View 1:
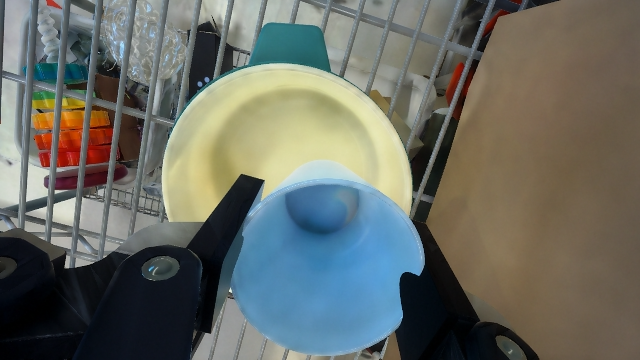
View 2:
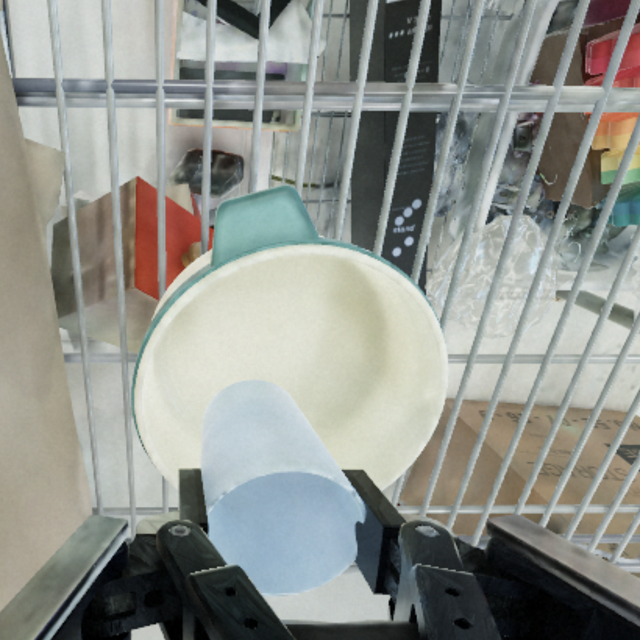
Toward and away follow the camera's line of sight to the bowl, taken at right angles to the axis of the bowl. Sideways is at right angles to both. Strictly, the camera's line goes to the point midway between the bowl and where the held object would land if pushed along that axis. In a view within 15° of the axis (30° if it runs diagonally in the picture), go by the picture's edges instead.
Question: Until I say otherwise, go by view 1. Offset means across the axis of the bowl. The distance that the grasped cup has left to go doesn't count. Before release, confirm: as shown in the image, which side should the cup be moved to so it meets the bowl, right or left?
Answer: Left
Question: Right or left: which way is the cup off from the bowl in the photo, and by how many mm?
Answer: Right, 16.9 mm
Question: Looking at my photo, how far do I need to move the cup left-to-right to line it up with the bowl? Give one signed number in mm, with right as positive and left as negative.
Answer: -16.9 mm
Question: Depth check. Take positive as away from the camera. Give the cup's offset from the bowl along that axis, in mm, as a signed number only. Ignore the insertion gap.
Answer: -3.4
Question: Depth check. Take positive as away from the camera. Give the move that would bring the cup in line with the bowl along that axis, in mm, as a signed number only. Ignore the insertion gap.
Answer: +3.4
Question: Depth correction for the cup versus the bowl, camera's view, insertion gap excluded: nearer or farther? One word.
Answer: farther
